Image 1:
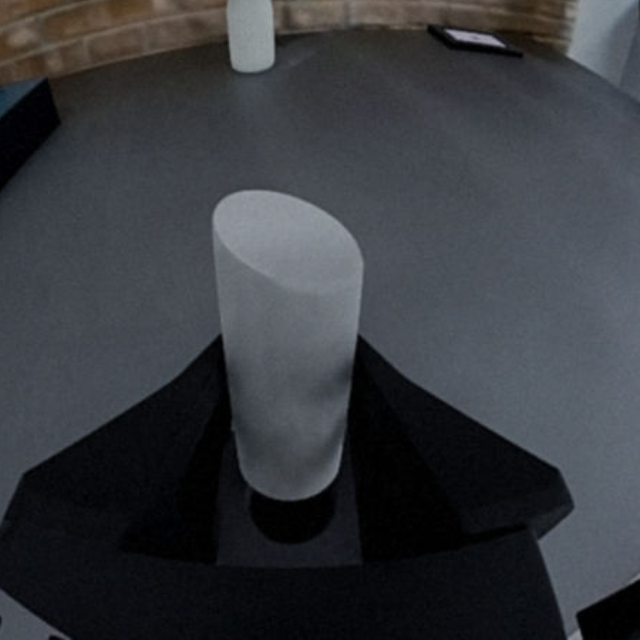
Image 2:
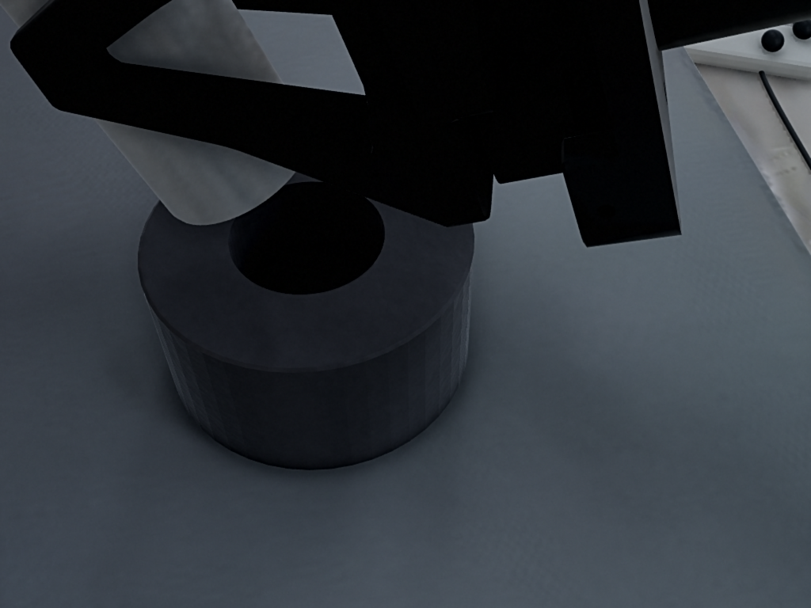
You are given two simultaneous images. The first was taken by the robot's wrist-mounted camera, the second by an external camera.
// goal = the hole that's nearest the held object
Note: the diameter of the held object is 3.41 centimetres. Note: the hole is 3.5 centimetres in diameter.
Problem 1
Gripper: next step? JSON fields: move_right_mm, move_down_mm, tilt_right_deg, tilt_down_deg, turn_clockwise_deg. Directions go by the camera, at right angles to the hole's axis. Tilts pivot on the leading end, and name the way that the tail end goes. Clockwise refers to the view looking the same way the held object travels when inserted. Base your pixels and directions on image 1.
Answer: {"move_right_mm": 0.2, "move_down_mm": 12.2, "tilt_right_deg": -1, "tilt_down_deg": 23, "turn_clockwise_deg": 0}
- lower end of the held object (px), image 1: [289, 461]
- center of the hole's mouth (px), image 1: [290, 500]
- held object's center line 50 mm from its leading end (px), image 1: [289, 351]
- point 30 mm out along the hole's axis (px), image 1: [290, 490]
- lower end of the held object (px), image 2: [240, 168]
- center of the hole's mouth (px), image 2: [306, 235]
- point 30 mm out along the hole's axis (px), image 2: [292, 130]
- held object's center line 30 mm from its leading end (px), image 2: [158, 53]
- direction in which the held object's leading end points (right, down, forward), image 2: [0.40, 0.63, 0.67]
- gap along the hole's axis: 19.2 mm
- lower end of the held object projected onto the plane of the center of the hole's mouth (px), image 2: [252, 232]
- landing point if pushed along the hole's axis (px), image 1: [289, 470]
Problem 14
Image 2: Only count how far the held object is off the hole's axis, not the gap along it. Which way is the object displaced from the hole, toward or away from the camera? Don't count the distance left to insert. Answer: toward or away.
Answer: away
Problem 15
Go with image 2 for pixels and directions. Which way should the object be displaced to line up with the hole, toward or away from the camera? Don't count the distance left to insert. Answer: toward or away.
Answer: toward
